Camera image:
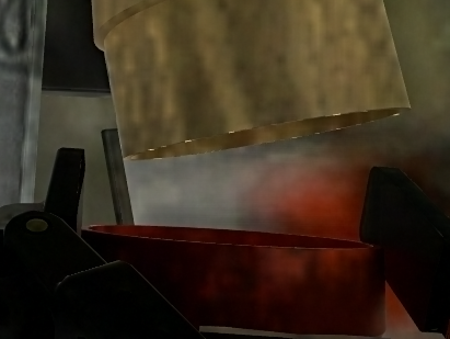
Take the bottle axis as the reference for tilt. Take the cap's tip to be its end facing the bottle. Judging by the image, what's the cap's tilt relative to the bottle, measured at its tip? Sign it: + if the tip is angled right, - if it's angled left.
12°

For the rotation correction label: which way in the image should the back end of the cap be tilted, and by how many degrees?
Right, 12°

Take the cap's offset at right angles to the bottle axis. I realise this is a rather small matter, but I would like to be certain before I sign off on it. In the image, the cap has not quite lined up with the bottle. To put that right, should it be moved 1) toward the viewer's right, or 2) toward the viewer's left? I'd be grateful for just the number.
1

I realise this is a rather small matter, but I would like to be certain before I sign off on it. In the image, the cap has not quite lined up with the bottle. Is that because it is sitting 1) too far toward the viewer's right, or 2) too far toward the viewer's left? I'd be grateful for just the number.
2
